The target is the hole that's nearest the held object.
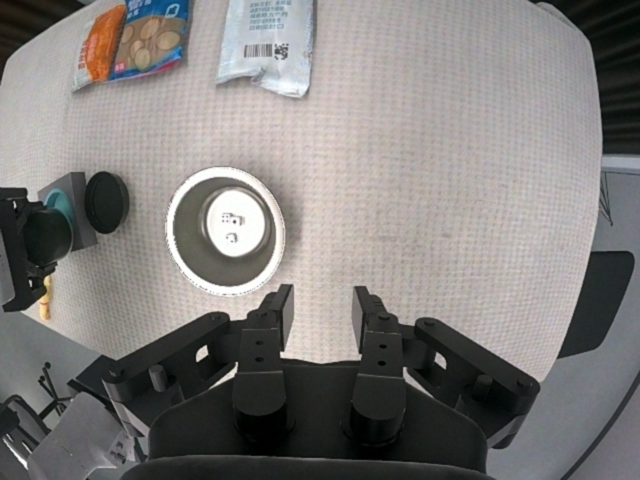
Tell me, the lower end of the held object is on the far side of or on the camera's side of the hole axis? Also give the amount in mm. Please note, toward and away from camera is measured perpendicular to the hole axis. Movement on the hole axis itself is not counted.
Can't tell exactly from this view: somewhere between 7.0 mm to the camera's side and 6.0 mm to the far side. A closer look or another angle would help.
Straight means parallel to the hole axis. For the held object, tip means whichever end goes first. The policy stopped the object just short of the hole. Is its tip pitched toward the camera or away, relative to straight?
Its tip is pitched away from the camera.
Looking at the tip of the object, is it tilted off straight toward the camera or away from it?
Away
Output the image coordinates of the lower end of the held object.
[53, 234]
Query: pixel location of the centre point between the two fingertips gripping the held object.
[47, 236]
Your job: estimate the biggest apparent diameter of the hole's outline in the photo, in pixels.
53
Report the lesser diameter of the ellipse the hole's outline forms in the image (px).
26
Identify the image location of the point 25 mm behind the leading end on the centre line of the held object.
[44, 237]
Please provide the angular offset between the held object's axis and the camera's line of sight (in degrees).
37
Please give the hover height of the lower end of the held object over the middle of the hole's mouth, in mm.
14.7
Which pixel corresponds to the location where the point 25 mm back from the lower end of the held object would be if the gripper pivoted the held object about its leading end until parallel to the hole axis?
[41, 238]
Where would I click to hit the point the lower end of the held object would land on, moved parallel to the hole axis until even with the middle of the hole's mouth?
[61, 232]
